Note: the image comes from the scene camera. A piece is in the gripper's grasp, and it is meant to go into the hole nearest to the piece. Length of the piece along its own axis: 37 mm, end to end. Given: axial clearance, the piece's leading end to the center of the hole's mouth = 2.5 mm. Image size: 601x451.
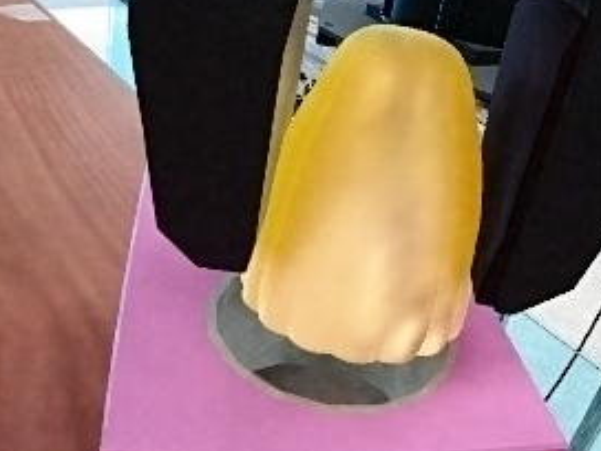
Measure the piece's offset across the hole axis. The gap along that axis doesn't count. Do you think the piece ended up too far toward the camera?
No
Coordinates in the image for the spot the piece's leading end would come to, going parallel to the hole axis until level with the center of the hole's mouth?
[350, 313]
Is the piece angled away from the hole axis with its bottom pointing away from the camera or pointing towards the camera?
Towards
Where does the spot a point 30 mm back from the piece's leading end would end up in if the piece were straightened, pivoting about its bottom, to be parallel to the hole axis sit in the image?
[400, 91]
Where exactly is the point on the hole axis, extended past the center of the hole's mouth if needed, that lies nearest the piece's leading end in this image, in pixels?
[338, 306]
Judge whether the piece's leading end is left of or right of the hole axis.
Right
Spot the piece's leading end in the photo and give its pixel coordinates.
[353, 299]
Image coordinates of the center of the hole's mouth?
[335, 320]
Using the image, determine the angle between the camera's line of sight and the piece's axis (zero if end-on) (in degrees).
59.9 deg
